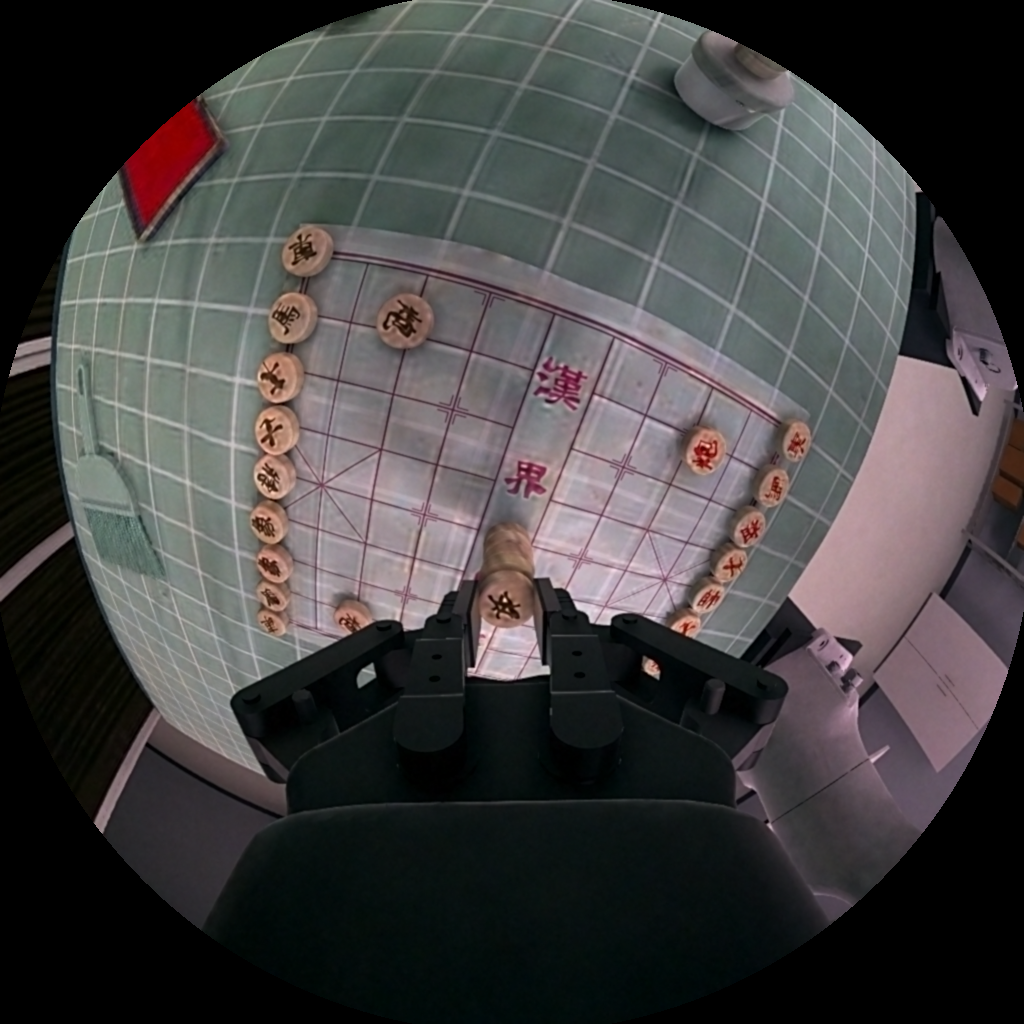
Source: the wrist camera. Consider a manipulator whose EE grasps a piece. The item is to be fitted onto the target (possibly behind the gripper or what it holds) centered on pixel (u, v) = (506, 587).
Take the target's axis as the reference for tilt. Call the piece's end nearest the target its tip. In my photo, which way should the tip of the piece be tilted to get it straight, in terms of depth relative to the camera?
Toward the camera
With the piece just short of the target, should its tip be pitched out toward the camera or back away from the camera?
Out toward the camera
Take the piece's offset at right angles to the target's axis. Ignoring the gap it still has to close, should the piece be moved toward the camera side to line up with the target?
Yes
